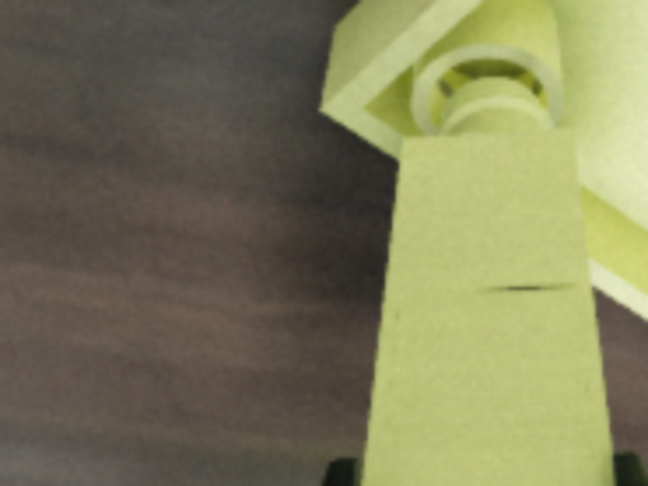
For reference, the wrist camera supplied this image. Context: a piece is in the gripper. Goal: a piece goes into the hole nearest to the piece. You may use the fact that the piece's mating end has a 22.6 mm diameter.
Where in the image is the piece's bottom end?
[492, 116]
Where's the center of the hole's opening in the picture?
[487, 104]
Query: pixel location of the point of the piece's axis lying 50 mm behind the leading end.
[493, 298]
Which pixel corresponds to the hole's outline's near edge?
[486, 57]
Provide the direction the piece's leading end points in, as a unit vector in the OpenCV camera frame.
[0.04, -0.57, 0.82]
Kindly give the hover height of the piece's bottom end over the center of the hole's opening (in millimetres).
4.0 mm
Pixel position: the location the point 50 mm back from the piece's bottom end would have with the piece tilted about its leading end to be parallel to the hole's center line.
[497, 315]
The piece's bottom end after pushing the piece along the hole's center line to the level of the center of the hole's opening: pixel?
[492, 103]
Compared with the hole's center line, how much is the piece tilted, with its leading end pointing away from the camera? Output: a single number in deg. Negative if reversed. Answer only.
5
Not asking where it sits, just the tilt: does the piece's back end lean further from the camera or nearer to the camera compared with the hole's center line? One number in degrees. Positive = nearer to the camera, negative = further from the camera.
5
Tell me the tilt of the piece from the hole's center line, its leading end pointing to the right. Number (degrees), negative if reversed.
1
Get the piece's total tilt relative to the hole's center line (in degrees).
5 degrees
